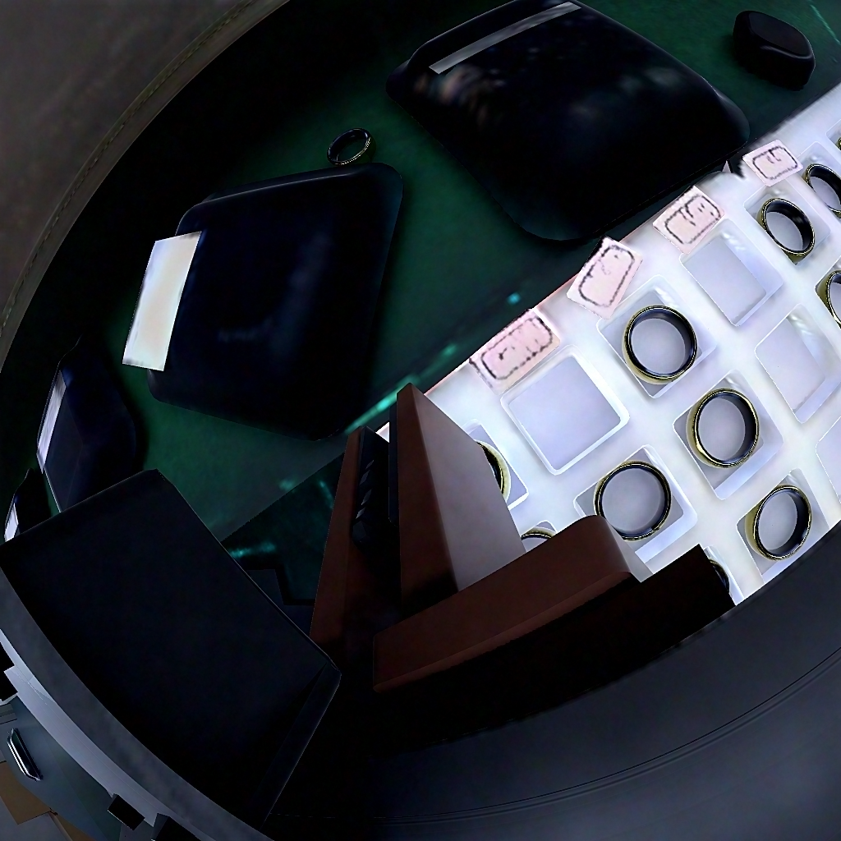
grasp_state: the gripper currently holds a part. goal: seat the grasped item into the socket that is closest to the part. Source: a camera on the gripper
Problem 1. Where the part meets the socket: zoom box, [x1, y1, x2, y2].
[340, 360, 620, 640]
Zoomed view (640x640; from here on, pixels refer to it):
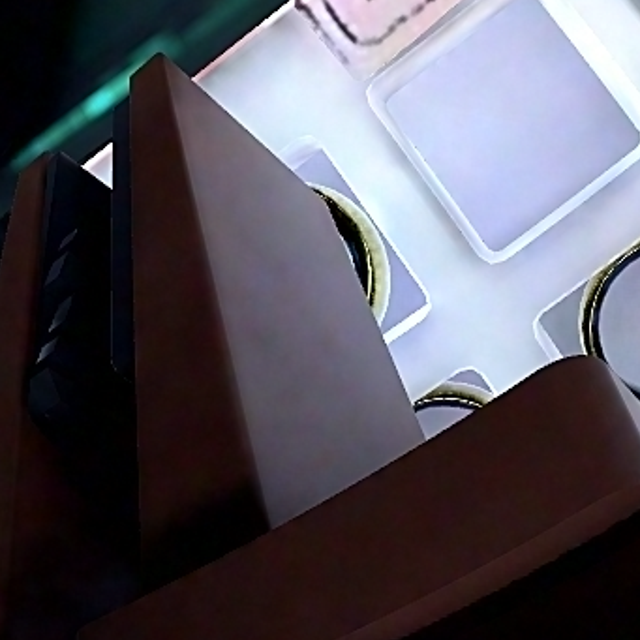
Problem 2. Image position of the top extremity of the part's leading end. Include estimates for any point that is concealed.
[296, 181]
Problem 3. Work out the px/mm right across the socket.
7.6
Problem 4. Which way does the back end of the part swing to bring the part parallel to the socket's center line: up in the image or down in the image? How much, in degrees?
0°
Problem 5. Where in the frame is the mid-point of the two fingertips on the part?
[176, 194]
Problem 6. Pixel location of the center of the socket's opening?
[286, 280]
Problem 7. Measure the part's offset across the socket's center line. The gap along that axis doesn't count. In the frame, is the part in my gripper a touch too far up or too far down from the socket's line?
up
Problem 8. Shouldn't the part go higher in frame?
No
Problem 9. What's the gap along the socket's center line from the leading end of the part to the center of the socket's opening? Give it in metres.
Hard to tell from nearly end-on: roughly 0.0000 to 0.0110 m. A look from the side would help.
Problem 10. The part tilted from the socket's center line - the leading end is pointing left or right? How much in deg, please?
7° right
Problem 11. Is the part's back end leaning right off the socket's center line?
no
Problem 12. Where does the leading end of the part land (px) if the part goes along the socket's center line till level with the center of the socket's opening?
[309, 276]
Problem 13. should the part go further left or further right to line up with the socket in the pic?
further left
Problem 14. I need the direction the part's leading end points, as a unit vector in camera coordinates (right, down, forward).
[0.46, 0.07, 0.89]
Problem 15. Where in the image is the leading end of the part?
[296, 279]
